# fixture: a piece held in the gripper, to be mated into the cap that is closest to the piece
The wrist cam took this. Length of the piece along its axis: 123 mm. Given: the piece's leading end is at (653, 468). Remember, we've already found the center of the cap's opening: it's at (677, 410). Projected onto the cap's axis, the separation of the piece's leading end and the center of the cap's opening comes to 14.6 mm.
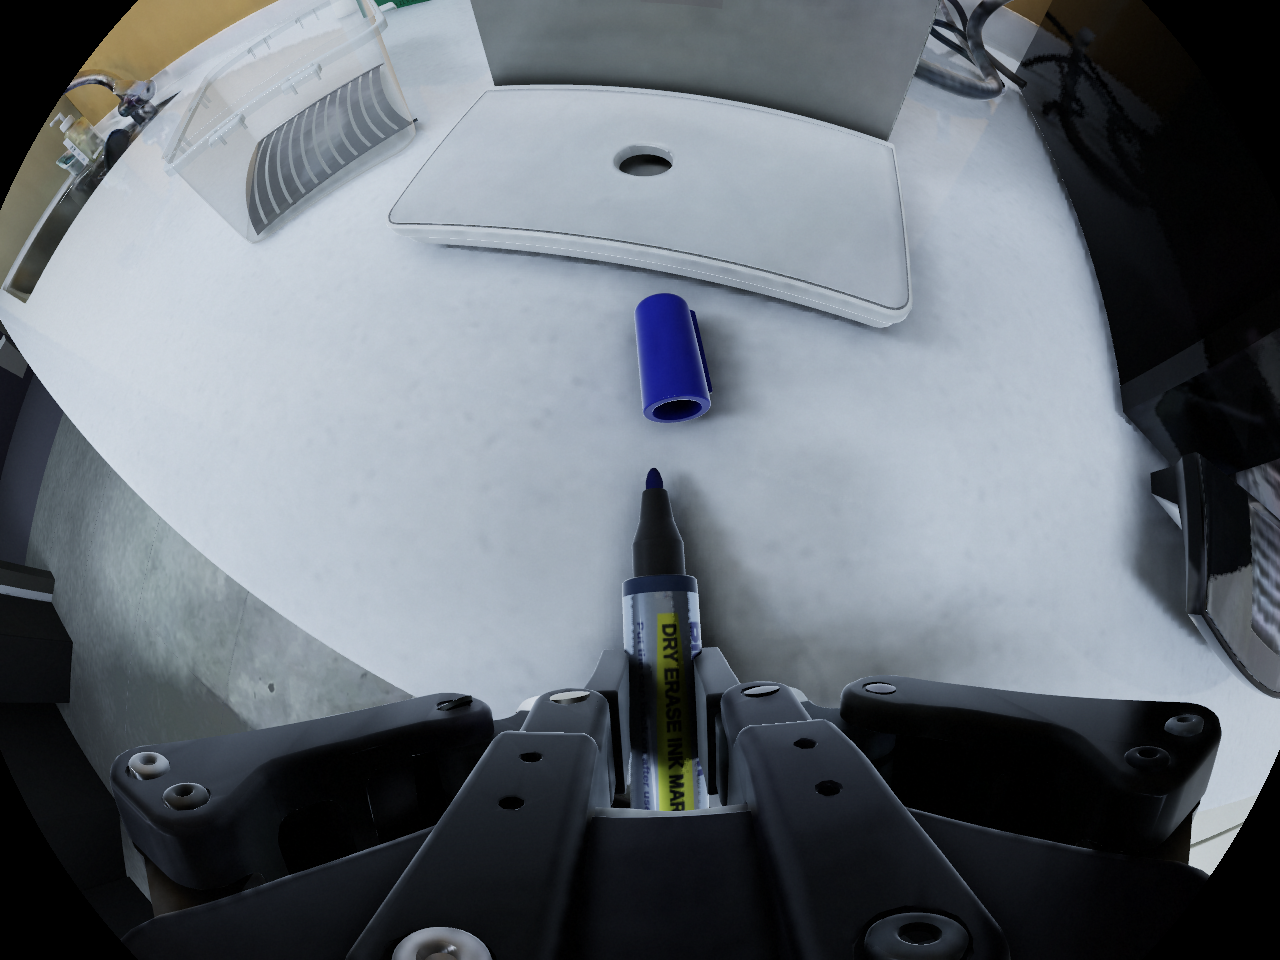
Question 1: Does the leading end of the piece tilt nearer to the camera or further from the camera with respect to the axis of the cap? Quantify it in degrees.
further, 7 deg

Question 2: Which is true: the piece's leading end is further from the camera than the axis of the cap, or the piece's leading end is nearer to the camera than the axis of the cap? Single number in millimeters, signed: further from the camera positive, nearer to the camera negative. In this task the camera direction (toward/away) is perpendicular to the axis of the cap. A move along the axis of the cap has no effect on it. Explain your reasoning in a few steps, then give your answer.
Leading end at (653, 468), cap at (677, 410)
Gap along the axis ≈ 14.6 mm
Pushed straight in, it lands at (647, 417)
Its miss has a component of 3.3 px further from the camera
Scale that way ≈ 1.4 px/mm
Offset = 3.3 / 1.4 = 2.4 mm
Final answer: 2.4

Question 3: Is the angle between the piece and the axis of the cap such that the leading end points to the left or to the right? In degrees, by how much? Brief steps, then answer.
Leading end at (653, 468)
50 mm back along its center line: (663, 660)
If it were straight, that would be at (676, 658)
The difference has a component of 12.0 px to the left
At about 4.07 px/mm, that's 12.0 / 4.07 = 2.9 mm
Its rear end leans asin(2.9 / 50) = 3° that way, so its leading end points to the right
Final answer: right, 3 deg

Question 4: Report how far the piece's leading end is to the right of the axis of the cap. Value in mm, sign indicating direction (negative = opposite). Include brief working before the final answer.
Leading end at (653, 468), cap at (677, 410)
Gap along the axis ≈ 14.6 mm
Pushed straight in, it lands at (647, 417)
Its miss has a component of 30.8 px to the left
Scale that way ≈ 3.66 px/mm
Offset = 30.8 / 3.66 = 8.4 mm
Final answer: -8.4
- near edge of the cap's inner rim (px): (676, 400)
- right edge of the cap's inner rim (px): (702, 407)
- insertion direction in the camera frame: [-0.11, -0.96, 0.26]
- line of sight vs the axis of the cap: 67 deg
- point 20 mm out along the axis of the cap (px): (687, 481)
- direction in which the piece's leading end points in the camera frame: [-0.04, -0.93, 0.37]
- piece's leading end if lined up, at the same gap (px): (684, 461)
